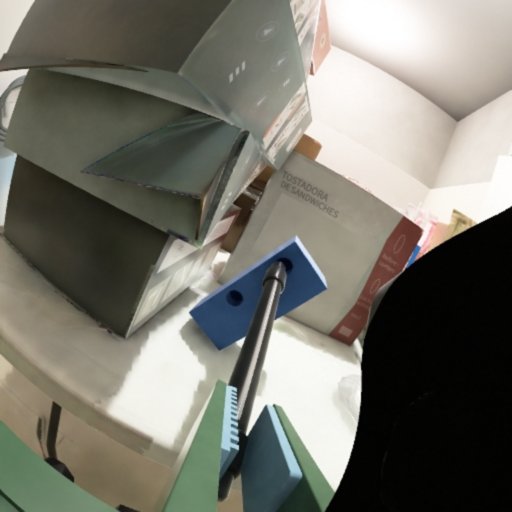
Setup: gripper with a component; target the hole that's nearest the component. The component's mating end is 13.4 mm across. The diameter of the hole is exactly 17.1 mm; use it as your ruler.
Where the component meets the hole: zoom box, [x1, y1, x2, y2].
[220, 220, 320, 320]
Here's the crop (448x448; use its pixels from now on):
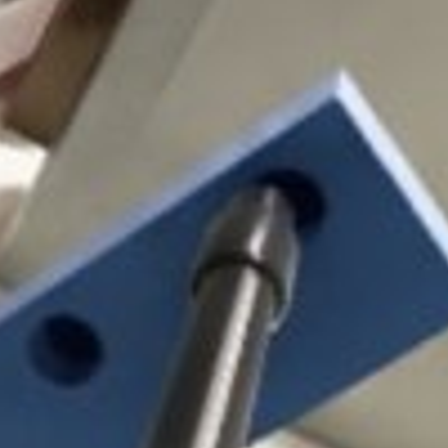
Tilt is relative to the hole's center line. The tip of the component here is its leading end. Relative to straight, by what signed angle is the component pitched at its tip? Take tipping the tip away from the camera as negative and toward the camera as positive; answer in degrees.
+7°
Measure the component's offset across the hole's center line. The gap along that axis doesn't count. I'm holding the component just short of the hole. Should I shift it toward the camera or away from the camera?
I should shift it toward the camera.
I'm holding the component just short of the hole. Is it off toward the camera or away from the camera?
It's off away from the camera.
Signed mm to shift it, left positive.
-4 mm
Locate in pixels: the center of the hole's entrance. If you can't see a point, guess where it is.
(284, 209)
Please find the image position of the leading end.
(261, 213)
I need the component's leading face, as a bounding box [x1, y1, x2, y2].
[228, 183, 293, 243]
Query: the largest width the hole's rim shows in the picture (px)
83 px
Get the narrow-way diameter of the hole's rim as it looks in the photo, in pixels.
79 px
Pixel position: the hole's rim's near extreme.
(297, 170)
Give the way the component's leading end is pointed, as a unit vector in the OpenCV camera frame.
[0.18, -0.34, 0.92]
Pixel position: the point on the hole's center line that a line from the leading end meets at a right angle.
(283, 211)
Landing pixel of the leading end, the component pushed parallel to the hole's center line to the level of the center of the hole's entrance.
(261, 211)
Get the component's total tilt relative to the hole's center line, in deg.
7°
